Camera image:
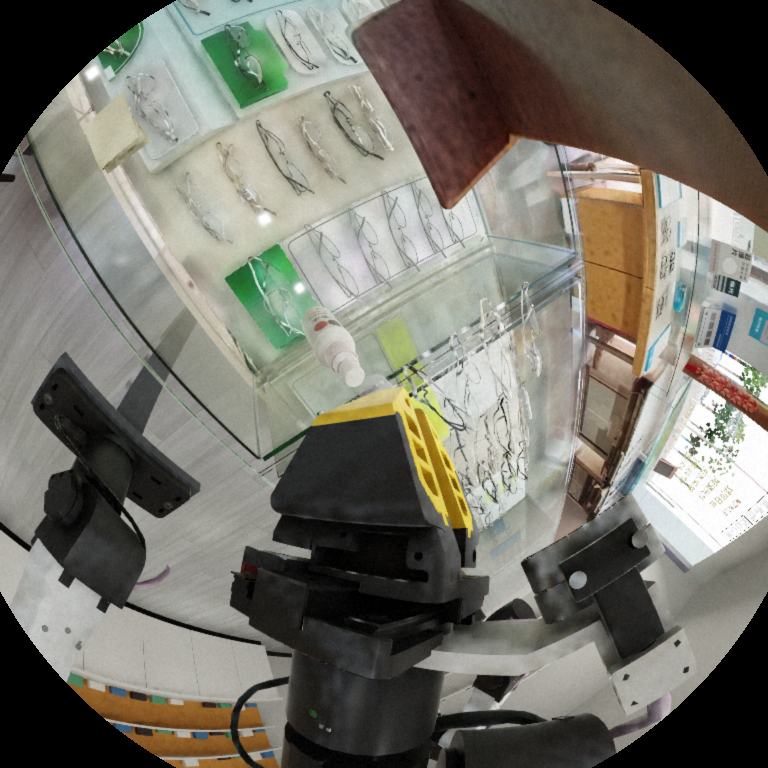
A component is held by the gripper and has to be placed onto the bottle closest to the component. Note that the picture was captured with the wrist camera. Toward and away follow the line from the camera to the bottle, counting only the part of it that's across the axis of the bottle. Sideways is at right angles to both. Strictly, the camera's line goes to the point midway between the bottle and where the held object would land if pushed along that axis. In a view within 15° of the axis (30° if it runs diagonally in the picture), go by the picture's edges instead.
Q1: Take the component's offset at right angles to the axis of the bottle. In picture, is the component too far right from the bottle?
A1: Yes
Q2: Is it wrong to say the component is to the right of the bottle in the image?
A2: No
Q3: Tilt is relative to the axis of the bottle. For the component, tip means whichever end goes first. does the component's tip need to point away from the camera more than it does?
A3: yes
